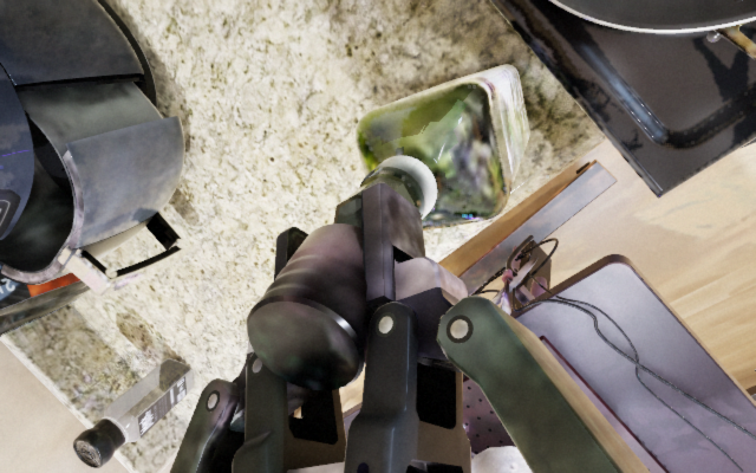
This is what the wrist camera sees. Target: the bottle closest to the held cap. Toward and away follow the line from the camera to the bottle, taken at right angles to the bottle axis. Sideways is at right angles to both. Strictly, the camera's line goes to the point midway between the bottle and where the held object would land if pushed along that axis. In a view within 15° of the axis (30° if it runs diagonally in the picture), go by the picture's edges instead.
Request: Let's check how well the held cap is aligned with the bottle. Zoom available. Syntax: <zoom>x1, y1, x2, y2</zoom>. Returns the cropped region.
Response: <zoom>220, 150, 490, 420</zoom>
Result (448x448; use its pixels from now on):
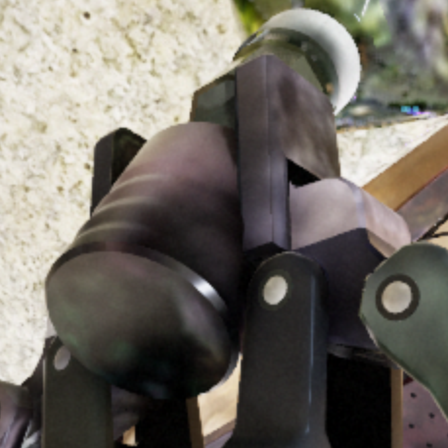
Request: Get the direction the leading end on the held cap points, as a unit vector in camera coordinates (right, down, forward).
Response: [0.27, -0.51, 0.82]
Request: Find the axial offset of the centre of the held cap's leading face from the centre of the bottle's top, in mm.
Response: 34
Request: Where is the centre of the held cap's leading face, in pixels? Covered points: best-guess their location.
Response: (212, 195)
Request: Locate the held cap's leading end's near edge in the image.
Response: (263, 146)
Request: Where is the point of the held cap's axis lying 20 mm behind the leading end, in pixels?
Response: (173, 266)
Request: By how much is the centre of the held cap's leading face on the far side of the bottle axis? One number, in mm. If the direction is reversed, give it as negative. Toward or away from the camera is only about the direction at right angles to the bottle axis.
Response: -6
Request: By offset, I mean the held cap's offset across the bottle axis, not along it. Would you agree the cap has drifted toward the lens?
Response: Yes
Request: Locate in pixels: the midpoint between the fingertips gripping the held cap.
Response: (211, 119)
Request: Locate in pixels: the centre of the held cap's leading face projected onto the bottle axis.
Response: (169, 191)
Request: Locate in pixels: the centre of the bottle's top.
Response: (237, 127)
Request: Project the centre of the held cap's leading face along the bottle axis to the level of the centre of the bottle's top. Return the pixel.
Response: (274, 129)
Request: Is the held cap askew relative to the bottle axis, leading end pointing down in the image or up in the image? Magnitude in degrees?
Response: 9 deg up
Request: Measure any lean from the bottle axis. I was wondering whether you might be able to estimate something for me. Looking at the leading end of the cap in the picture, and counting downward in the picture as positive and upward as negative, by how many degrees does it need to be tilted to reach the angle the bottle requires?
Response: +9°
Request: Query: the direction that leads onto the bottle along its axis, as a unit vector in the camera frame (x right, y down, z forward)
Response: [0.35, -0.37, 0.86]
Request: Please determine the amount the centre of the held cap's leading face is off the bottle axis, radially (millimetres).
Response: 9
